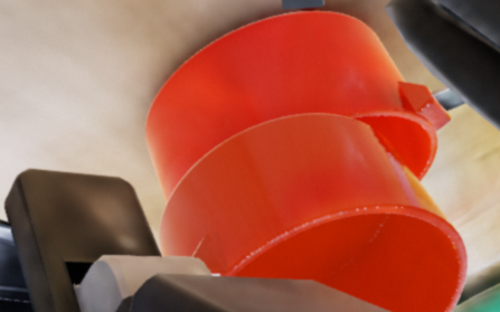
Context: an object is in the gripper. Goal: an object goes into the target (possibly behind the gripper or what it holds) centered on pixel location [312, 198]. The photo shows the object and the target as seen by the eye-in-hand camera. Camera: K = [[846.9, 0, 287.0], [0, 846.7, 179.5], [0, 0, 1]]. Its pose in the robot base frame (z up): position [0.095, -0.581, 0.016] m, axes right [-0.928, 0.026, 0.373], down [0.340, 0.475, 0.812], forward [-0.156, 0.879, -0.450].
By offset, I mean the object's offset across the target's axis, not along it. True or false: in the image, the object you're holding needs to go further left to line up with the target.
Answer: False
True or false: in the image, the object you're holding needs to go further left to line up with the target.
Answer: False
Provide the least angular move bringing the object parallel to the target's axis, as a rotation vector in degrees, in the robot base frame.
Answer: [-17, -2, 0]
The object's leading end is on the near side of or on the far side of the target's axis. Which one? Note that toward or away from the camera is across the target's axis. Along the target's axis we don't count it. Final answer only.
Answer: near side
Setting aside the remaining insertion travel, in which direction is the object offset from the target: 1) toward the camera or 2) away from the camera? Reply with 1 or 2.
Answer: 1
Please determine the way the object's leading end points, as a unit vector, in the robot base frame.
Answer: [-0.03, 0.29, -0.96]
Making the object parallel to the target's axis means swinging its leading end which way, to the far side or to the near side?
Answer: near side
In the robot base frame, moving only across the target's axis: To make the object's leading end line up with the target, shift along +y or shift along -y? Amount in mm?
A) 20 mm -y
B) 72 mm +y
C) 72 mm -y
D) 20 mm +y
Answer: D
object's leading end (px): (281, 212)
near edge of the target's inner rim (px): (287, 138)
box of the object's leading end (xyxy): [158, 109, 398, 298]
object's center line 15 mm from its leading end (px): (303, 258)
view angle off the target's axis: 65.1°
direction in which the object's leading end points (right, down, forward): [-0.32, -0.65, 0.69]
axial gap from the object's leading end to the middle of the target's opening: 10 mm
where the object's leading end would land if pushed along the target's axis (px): (265, 176)
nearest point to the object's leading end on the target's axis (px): (327, 231)
